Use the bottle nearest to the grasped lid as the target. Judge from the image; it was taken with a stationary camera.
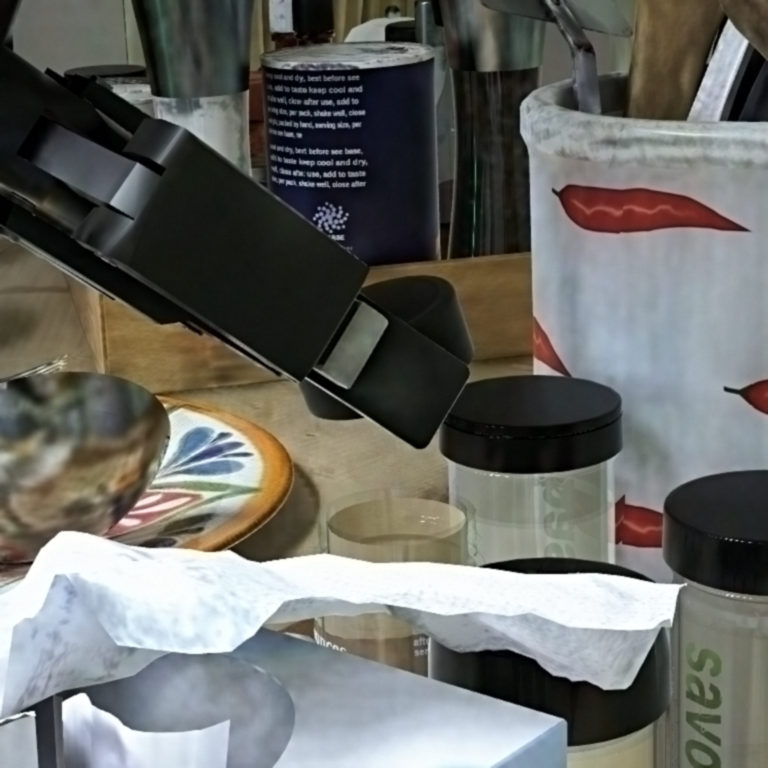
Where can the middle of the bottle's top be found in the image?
(396, 513)
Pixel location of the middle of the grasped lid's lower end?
(390, 377)
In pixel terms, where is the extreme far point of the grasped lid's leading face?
(387, 347)
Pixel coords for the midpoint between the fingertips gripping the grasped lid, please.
(402, 392)
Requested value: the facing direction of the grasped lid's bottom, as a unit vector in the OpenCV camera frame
[0.33, 0.87, 0.36]
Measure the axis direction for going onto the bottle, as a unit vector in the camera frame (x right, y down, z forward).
[0.04, 0.96, 0.28]
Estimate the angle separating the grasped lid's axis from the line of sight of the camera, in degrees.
69 deg
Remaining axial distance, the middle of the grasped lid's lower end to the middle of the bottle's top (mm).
33.1 mm
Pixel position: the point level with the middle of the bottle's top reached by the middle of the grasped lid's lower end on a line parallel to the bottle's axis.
(396, 513)
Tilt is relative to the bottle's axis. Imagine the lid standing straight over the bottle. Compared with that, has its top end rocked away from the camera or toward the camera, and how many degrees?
Toward the camera, 6 degrees.
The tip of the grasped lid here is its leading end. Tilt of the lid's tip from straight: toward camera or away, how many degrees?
Away, 6°
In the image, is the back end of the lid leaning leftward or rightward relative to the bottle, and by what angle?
Leftward, 17°
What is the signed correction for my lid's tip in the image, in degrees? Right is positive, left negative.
-17°
